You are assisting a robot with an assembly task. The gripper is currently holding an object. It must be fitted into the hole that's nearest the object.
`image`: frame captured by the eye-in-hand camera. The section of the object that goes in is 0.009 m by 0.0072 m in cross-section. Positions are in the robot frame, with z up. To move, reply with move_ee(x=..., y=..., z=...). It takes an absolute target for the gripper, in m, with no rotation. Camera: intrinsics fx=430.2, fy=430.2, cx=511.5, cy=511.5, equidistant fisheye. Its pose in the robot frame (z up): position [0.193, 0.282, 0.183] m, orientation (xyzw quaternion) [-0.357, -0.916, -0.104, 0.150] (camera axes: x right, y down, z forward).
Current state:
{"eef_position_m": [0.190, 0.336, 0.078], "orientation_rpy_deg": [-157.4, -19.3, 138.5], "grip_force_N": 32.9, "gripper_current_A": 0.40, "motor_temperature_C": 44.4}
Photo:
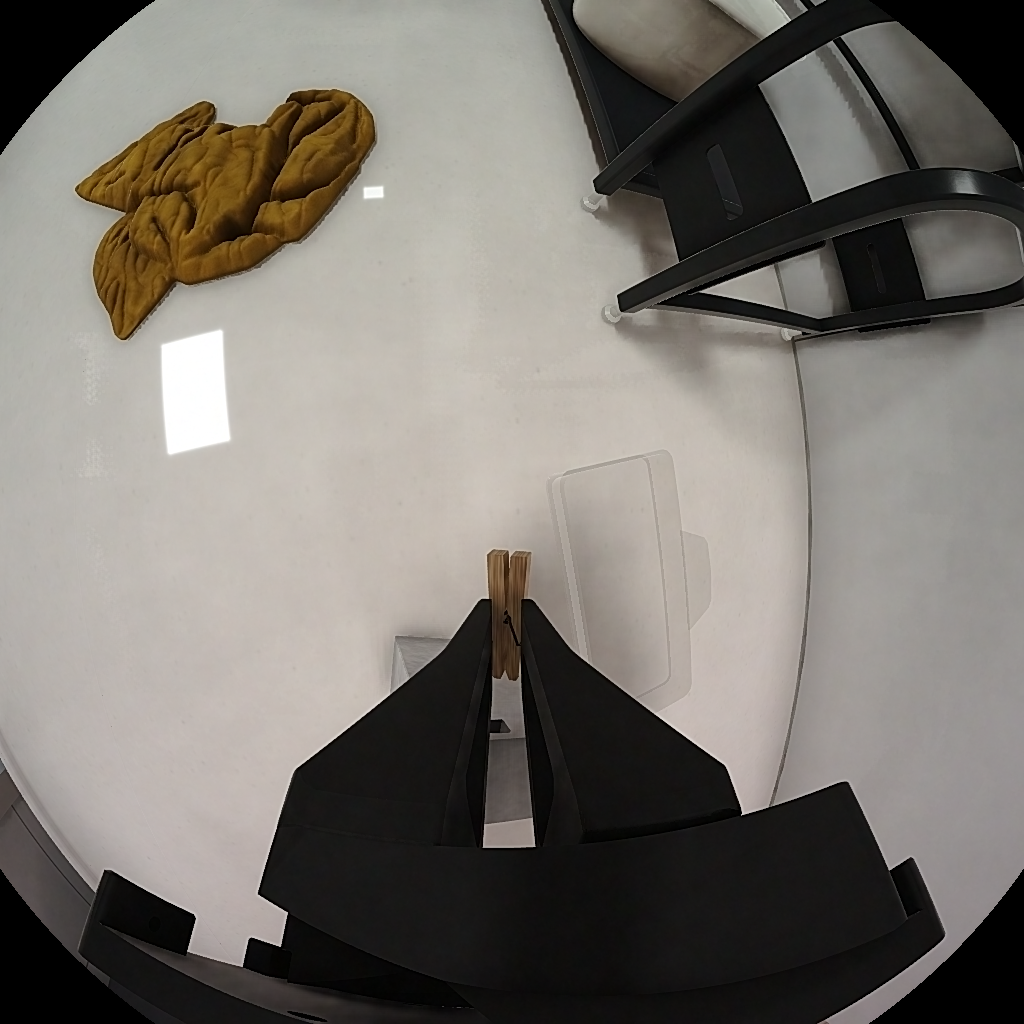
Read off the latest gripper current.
0.40 A

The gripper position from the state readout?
[0.190, 0.336, 0.078]

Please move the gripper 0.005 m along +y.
move_ee(x=0.190, y=0.341, z=0.078)
